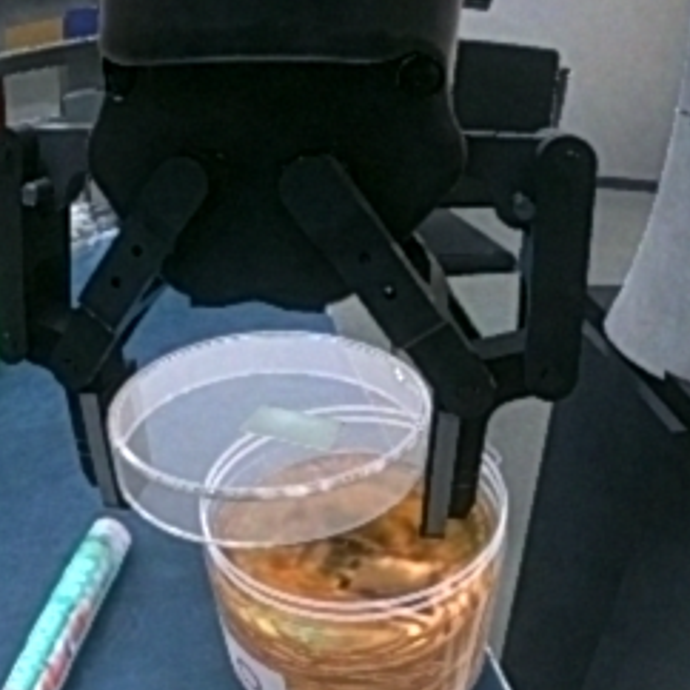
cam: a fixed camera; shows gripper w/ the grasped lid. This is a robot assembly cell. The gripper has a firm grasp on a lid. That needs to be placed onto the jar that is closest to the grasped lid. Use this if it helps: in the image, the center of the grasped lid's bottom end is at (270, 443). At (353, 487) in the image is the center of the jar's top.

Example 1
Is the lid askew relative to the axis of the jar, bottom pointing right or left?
left
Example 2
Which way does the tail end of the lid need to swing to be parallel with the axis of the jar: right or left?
left
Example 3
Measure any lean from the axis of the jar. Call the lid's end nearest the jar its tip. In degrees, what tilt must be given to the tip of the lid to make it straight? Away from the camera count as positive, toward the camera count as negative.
+2°
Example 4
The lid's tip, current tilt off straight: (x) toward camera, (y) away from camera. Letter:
x
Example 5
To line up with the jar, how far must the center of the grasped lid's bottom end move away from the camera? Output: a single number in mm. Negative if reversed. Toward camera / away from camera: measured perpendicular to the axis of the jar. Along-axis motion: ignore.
-11.7
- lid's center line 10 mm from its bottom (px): (268, 410)
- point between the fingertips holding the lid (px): (274, 520)
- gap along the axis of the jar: 7.3 mm
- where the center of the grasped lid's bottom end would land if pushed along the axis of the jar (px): (272, 466)
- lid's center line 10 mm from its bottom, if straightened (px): (267, 411)
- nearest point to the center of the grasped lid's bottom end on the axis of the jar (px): (352, 465)
